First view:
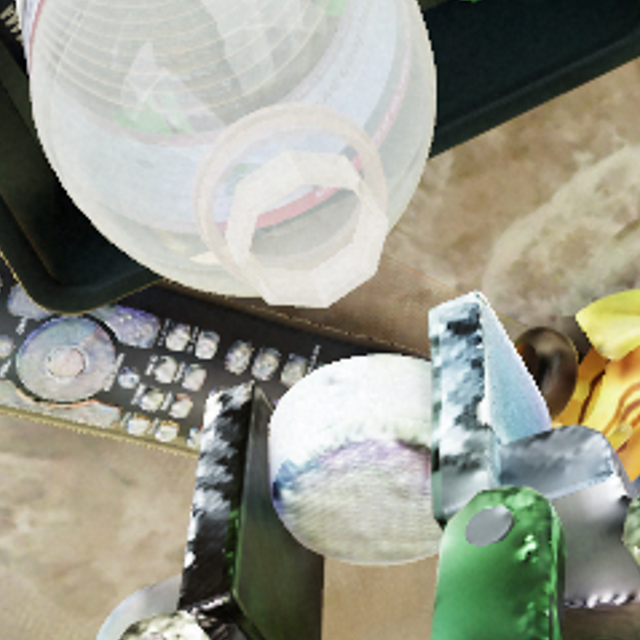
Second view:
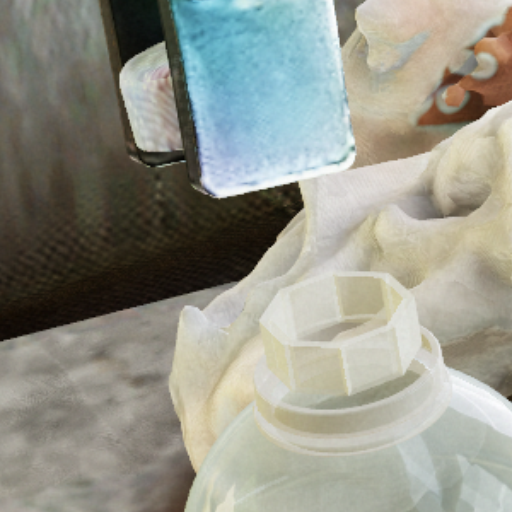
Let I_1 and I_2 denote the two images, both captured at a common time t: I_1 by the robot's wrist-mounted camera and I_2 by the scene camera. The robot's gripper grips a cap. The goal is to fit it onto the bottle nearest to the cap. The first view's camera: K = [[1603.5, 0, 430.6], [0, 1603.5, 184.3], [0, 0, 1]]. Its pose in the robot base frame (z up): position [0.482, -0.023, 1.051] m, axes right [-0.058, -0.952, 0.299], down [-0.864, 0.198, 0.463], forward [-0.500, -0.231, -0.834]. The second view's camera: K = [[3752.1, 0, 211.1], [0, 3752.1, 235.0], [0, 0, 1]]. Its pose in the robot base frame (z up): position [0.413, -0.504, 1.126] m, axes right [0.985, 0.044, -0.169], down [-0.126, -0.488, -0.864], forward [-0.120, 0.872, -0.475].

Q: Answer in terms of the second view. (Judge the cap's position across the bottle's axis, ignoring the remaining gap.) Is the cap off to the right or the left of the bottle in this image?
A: The left
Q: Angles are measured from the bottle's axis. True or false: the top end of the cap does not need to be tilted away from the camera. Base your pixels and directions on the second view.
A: True
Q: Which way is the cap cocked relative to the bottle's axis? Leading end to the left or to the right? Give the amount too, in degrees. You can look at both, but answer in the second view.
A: Right, 6°
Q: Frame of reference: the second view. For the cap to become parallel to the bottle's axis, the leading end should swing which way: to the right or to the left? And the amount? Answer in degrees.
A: Left, 6°
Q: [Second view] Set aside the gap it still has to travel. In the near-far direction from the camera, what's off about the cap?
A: It's too far from the camera.
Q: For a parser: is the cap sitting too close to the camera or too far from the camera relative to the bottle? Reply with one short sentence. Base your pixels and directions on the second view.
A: It is too far from the camera.
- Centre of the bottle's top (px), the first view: (313, 242)
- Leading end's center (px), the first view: (379, 432)
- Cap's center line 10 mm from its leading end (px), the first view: (382, 495)
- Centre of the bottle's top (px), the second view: (336, 308)
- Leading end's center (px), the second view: (232, 117)
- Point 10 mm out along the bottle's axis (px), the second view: (325, 245)
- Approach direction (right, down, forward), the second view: [0.17, 0.86, 0.47]
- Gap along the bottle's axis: 31 mm
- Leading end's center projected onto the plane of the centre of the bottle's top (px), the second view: (270, 315)
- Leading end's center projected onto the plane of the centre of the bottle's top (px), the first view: (317, 299)
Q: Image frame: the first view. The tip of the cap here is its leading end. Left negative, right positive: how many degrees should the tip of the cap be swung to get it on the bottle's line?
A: -16°
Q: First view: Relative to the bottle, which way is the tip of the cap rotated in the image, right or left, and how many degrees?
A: Right, 16 degrees
